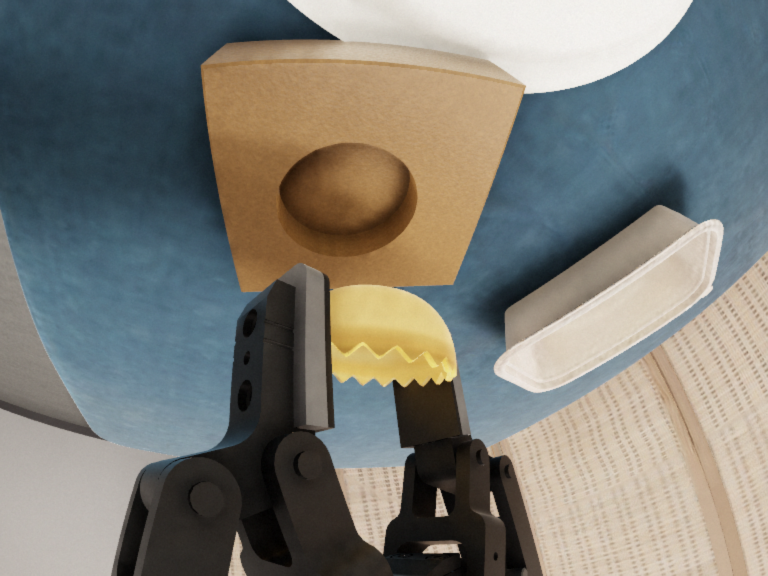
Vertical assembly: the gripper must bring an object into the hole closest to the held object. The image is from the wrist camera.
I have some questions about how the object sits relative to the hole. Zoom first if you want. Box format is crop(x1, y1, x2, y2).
crop(180, 120, 520, 460)
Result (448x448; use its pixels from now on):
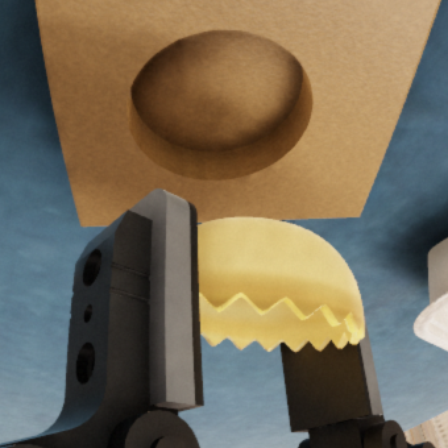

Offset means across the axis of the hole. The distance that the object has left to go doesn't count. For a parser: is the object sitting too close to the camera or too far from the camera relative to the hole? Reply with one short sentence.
It is too far from the camera.

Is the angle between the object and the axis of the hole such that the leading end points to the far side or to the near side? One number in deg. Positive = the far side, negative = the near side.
-16

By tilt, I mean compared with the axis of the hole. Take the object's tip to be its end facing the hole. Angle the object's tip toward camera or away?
away

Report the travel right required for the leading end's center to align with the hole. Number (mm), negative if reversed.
-3.8
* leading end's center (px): [256, 238]
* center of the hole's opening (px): [220, 113]
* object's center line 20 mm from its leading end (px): [249, 328]
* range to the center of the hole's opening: 12.4 cm
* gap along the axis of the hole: 37.1 mm
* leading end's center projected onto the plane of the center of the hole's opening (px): [238, 131]
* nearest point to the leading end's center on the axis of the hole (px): [235, 221]
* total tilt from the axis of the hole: 20°
